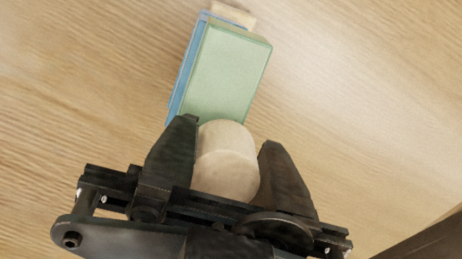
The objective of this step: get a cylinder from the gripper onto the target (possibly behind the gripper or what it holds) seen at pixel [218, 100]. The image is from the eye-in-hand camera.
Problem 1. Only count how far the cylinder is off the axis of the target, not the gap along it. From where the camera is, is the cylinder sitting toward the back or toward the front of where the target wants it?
back
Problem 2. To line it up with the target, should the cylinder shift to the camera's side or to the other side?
the camera's side
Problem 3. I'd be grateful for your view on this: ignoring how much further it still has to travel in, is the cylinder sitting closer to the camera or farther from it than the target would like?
farther
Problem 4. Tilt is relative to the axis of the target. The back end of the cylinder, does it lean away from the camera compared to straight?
Yes
